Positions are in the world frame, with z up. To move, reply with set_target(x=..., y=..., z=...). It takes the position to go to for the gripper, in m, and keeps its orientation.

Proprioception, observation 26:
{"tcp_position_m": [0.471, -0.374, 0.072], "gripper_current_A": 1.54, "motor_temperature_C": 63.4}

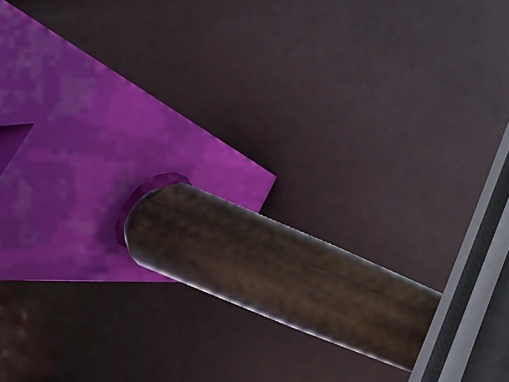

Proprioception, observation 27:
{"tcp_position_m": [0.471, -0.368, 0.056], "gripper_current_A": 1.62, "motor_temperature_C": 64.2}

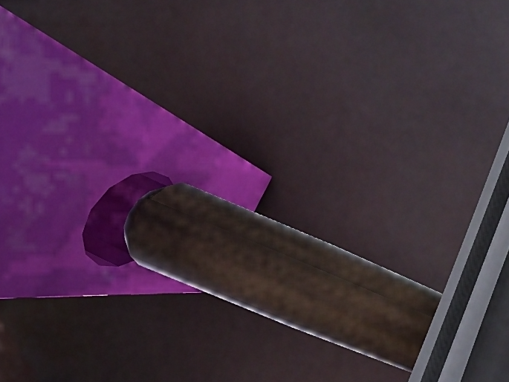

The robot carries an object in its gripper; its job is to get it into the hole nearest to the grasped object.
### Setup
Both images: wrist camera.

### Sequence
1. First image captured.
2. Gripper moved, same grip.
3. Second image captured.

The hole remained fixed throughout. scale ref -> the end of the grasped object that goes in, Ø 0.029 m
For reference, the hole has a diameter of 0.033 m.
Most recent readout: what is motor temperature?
64.2 C
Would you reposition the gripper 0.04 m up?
set_target(x=0.471, y=-0.368, z=0.096)
